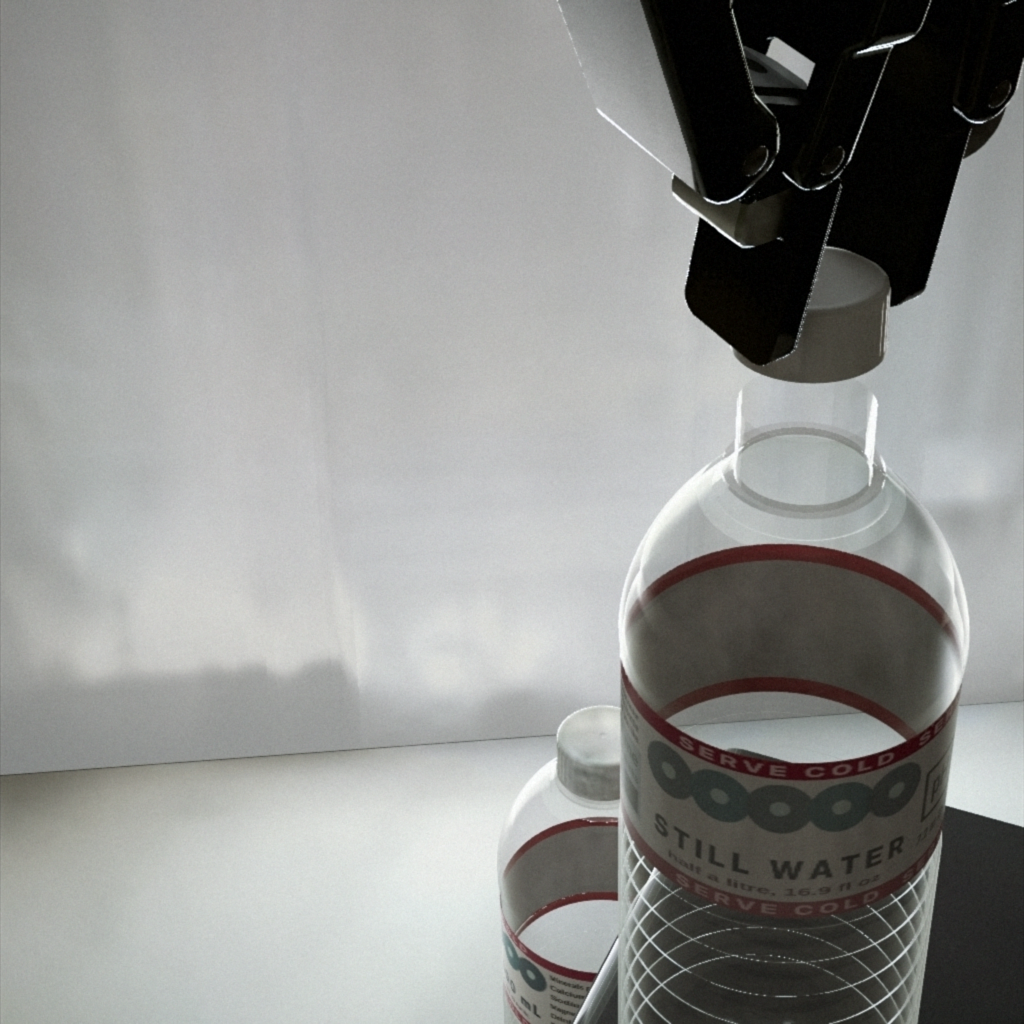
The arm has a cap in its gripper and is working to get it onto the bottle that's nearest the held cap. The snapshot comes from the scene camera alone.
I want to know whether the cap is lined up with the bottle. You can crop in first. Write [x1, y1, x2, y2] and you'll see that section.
[610, 180, 1000, 570]
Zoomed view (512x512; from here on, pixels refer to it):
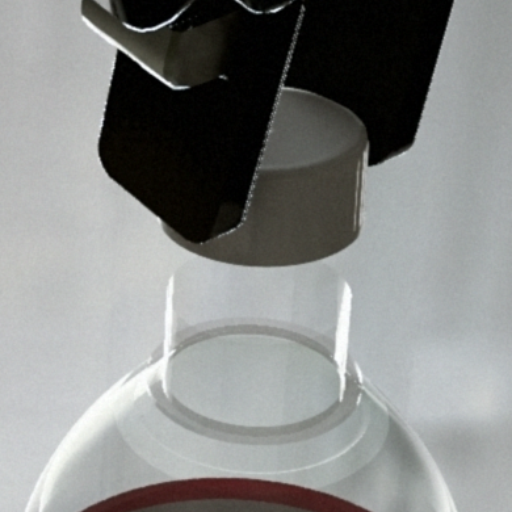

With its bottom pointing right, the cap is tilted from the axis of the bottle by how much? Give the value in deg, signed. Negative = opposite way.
1.4

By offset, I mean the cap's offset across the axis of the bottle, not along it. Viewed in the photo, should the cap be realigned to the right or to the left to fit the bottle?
Right

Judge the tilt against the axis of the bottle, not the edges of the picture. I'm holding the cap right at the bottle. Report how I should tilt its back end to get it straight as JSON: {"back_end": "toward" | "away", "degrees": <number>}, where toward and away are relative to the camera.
{"back_end": "toward", "degrees": 2.3}

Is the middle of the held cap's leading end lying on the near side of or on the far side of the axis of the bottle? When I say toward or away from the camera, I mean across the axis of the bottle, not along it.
far side
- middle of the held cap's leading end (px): (260, 214)
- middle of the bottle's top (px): (253, 373)
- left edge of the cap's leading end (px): (157, 210)
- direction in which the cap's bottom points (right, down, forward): [0.04, 0.83, 0.56]
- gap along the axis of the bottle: 16.8 mm
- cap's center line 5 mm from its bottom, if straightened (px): (263, 182)
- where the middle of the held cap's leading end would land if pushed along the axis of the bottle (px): (252, 319)
